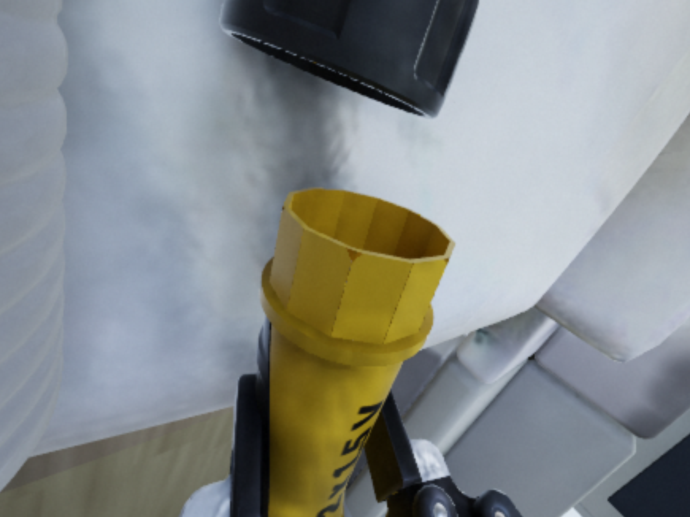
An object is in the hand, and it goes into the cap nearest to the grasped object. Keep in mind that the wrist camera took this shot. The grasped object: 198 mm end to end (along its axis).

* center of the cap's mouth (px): (334, 79)
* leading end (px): (369, 216)
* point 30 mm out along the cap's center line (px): (297, 192)
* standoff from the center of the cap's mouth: 27.7 mm
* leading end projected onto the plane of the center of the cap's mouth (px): (416, 112)
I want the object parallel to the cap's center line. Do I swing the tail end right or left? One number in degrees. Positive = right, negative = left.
-7
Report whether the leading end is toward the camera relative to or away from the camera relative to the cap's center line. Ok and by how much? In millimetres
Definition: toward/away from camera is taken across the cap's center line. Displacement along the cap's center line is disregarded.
Can't tell exactly from this view: probably between 14.0 mm toward and 3.0 mm toward. I'd look again from closer, or from another side.
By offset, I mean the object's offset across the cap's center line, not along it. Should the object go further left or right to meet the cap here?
left
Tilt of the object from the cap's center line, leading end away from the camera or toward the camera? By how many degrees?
away, 1 deg
